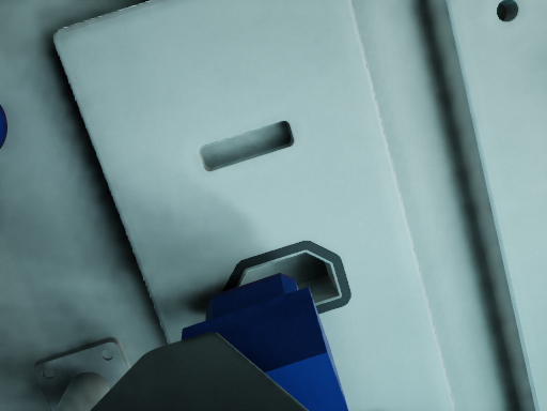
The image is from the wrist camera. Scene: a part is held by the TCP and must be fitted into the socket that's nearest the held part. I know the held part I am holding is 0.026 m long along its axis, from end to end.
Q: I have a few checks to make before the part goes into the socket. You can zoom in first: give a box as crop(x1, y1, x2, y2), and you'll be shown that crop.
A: crop(140, 91, 460, 411)
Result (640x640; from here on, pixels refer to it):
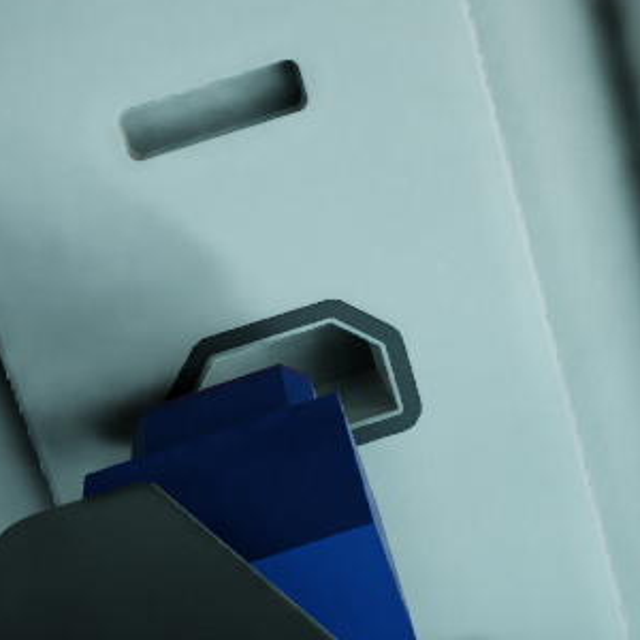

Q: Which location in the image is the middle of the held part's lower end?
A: (227, 421)

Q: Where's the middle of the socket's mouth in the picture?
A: (288, 391)

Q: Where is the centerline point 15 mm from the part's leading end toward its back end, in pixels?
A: (238, 530)

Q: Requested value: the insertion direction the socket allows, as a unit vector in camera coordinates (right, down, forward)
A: [-0.07, -0.21, 0.98]

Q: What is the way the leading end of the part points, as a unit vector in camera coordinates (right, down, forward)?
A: [-0.09, -0.40, 0.91]

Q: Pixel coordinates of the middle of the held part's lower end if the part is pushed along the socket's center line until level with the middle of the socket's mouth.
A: (225, 403)

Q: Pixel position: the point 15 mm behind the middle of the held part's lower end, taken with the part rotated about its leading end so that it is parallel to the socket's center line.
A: (234, 497)

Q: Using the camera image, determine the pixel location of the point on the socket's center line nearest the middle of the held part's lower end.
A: (292, 409)

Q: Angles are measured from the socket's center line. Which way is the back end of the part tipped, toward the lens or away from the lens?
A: Away from the lens

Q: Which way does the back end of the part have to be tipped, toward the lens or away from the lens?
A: Toward the lens
